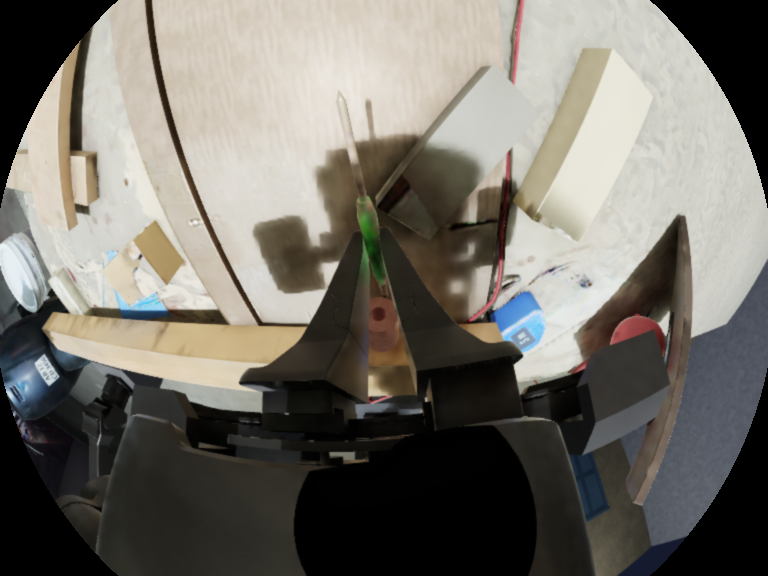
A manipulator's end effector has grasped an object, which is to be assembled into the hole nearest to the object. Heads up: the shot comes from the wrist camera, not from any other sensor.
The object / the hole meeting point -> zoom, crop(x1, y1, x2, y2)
crop(340, 250, 440, 350)
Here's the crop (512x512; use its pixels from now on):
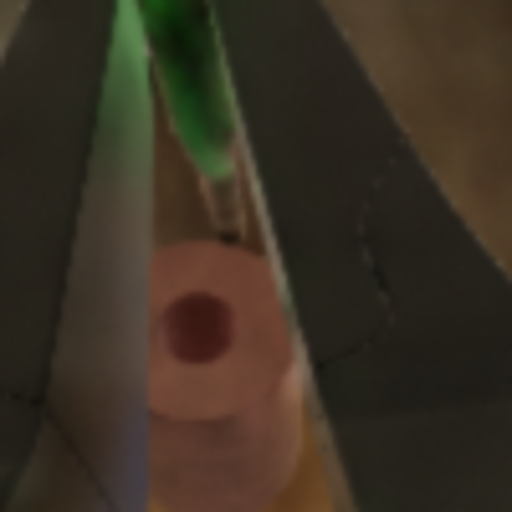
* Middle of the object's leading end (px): (231, 235)
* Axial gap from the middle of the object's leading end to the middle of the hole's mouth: 21.7 mm
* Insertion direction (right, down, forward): [0.05, 0.54, 0.84]
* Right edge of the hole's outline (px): (237, 323)
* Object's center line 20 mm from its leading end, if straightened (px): (223, 134)
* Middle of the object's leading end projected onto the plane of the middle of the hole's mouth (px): (238, 324)
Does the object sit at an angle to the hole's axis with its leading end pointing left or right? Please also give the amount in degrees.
4° right
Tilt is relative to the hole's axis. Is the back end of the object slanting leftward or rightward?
It slants leftward.
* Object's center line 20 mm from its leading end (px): (208, 133)
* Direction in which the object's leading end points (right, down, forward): [0.12, 0.55, 0.83]
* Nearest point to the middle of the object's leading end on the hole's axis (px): (185, 239)
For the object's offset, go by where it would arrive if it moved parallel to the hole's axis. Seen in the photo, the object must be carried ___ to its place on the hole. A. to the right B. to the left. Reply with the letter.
B
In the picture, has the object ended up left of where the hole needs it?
No
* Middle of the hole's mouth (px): (197, 327)
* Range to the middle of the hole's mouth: 17.7 cm
